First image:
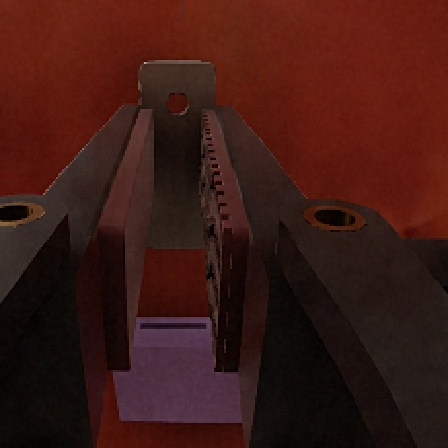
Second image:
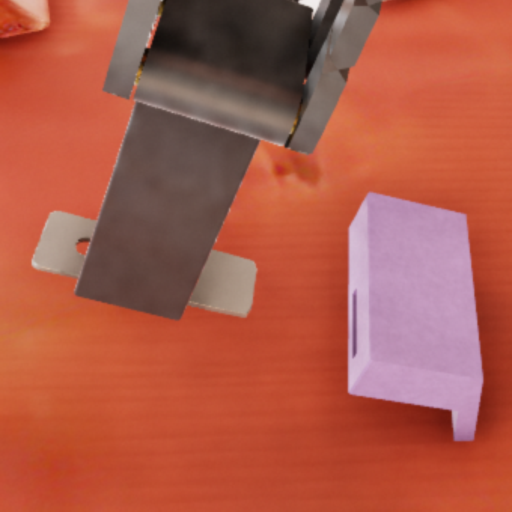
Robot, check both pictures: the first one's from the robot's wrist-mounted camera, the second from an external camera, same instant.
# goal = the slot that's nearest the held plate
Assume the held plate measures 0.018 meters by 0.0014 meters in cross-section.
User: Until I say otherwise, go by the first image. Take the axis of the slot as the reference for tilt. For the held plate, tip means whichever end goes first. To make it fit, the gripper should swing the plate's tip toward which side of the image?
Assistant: Right

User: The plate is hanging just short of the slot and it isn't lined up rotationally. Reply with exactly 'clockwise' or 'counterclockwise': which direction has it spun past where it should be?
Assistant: counterclockwise

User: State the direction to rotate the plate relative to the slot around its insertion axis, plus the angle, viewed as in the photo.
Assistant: clockwise, 6°

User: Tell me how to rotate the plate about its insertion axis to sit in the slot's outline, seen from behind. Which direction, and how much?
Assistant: Clockwise, 6 degrees

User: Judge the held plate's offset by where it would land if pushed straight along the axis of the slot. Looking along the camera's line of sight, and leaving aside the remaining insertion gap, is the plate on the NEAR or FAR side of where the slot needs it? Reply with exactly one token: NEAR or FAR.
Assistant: NEAR

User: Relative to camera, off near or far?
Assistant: Near

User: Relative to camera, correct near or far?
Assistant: Far

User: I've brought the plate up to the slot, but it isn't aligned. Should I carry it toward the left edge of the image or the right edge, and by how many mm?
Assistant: The left edge, 2 mm

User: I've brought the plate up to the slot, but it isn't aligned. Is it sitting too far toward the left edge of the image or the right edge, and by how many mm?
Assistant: The right edge, 2 mm
